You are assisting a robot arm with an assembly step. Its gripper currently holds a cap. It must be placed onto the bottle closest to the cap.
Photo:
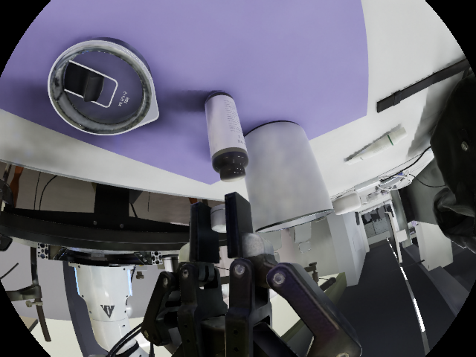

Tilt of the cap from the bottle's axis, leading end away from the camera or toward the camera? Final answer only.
away
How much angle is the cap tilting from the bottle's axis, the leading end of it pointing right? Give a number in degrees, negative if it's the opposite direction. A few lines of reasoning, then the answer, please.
Leading end at (226, 209)
10 mm back along its center line: (227, 223)
If it were straight, that would be at (228, 224)
The difference has a component of 1.4 px left
At about 1.51 px/mm, that's 1.4 / 1.51 = 0.9 mm
Its rear end leans asin(0.9 / 10) = 5° that way, so its leading end points right
Answer: 5
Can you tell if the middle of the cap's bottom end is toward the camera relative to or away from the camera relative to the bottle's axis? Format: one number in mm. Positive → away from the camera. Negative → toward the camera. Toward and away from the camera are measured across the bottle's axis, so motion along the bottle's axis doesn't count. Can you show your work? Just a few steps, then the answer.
Leading end at (226, 209), bottle at (233, 177)
Gap along the axis ≈ 15.6 mm
Pushed straight on, it lands at (223, 188)
Its miss has a component of 9.8 px away from the camera
Scale that way ≈ 0.56 px/mm
Offset = 9.8 / 0.56 = 17.5 mm
Answer: 17.5
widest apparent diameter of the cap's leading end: 32 px
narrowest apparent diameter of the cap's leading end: 12 px
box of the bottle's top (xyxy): [220, 171, 245, 182]
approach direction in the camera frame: [-0.18, -0.90, 0.39]
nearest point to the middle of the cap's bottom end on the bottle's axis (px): (237, 201)
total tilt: 10°
